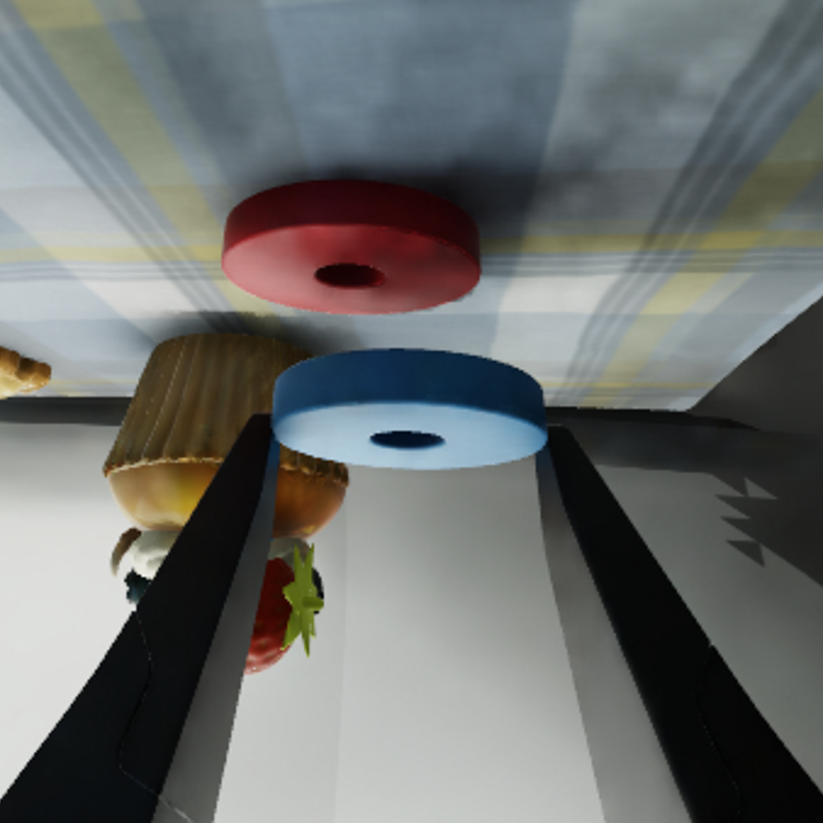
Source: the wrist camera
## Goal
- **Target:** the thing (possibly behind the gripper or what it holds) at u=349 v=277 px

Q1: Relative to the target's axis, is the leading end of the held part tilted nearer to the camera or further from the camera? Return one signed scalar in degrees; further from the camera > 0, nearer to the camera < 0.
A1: 4
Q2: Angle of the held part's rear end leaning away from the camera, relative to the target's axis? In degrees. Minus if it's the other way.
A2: -4
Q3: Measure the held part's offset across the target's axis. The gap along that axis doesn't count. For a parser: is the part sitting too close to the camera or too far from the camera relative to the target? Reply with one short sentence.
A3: It is too far from the camera.
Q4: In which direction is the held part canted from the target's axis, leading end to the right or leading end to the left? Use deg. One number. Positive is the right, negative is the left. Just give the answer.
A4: 0
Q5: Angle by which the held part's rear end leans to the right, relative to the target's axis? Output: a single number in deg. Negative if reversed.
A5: 0
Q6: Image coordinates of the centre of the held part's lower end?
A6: [406, 391]
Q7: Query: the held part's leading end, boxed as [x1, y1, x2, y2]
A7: [275, 347, 542, 424]
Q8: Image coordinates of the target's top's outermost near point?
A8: [345, 225]
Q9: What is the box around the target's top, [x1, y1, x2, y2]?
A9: [219, 225, 482, 316]
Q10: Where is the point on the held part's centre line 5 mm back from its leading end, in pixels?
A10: [407, 422]
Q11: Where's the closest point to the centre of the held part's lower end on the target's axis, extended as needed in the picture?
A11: [346, 378]
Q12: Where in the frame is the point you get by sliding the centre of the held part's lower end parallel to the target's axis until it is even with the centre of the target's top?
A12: [406, 293]
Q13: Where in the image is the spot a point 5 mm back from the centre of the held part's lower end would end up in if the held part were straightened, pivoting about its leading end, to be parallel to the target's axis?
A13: [406, 422]
